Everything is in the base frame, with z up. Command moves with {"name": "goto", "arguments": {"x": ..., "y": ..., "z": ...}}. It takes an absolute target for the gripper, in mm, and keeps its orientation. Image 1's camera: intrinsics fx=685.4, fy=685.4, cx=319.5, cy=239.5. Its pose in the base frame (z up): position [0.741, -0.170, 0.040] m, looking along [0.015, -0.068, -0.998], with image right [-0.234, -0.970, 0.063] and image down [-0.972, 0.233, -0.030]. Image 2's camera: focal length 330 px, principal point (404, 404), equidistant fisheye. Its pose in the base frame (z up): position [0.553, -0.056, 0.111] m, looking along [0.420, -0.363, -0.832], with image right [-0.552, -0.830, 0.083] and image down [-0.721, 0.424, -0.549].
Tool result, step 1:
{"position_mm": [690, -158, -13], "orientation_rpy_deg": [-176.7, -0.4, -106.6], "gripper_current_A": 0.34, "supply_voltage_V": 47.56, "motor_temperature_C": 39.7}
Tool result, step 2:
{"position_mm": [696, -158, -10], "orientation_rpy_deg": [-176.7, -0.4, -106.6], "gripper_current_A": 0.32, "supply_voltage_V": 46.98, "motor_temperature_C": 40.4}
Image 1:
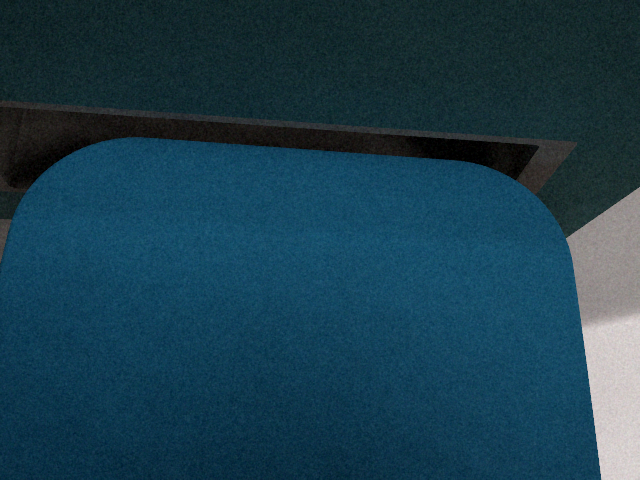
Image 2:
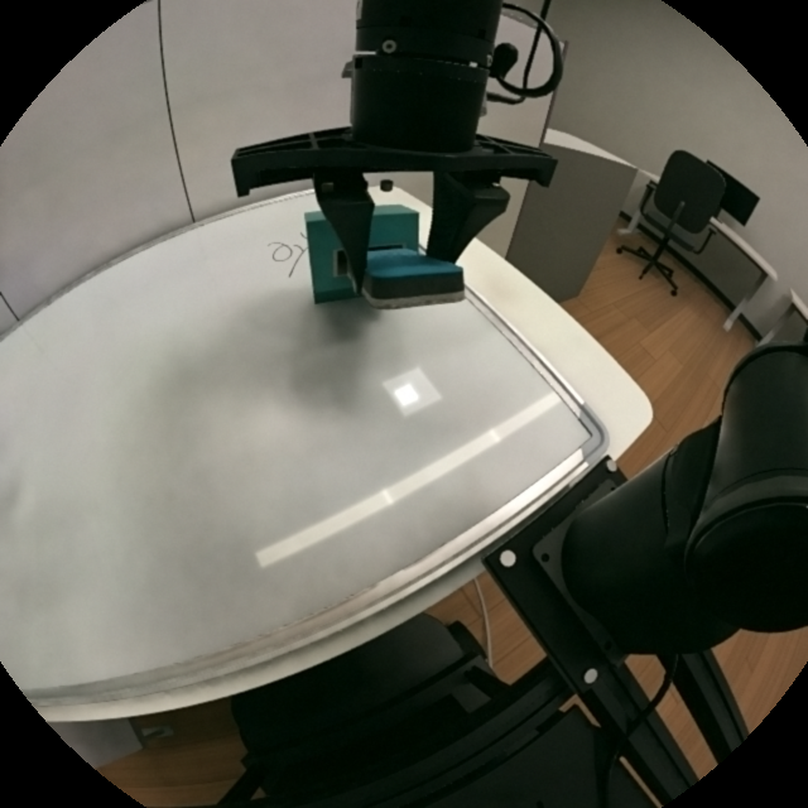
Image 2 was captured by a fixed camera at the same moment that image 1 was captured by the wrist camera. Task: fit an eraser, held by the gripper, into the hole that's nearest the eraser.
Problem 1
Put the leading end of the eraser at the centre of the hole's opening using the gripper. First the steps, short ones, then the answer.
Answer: Now at [696, -158, -10]
Move by [3, 4, 2]
x: 696 + 3 = 699
y: -158 + 4 = -154
z: -10 + 2 = -8
Answer: {"name": "goto", "arguments": {"x": 699, "y": -154, "z": -8}}
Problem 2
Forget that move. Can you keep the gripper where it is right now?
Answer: {"name": "goto", "arguments": {"x": 696, "y": -158, "z": -10}}
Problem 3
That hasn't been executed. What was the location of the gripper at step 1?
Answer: [690, -158, -13]
